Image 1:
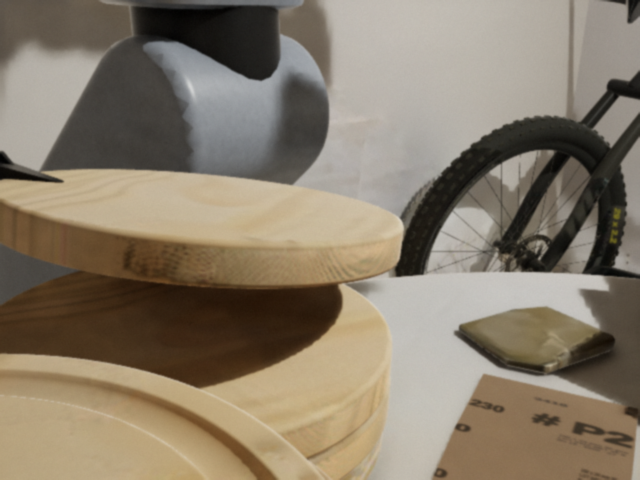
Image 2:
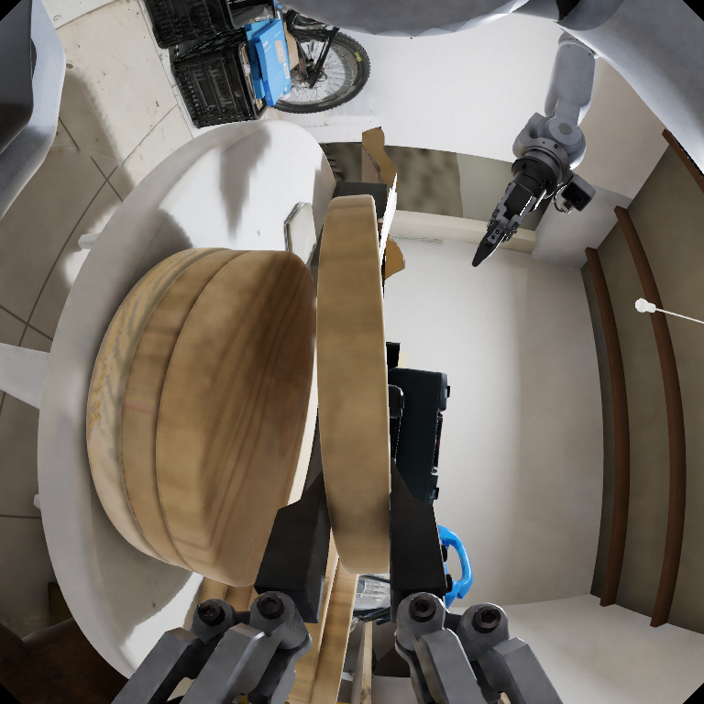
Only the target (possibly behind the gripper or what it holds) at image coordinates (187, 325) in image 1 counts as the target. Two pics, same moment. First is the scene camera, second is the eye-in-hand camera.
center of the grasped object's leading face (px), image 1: [202, 234]
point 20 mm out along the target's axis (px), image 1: [186, 288]
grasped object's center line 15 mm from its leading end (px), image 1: [205, 206]
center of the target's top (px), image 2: [285, 422]
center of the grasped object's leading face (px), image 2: [349, 385]
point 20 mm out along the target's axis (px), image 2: [316, 427]
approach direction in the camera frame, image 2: [-0.99, -0.11, 0.10]
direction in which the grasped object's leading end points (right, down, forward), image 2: [-1.00, 0.05, 0.08]
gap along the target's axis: 38.1 mm
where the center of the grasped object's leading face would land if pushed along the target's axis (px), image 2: [286, 377]
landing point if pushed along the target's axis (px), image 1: [203, 301]
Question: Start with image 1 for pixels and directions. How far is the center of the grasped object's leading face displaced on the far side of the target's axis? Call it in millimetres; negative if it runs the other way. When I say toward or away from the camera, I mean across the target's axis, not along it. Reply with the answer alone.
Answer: 28.2
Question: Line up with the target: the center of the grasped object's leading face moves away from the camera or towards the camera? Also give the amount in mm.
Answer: towards, 28.2 mm
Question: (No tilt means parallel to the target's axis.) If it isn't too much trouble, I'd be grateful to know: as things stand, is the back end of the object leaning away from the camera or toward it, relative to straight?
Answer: Away
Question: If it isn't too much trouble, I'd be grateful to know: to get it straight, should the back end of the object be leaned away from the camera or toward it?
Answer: Toward
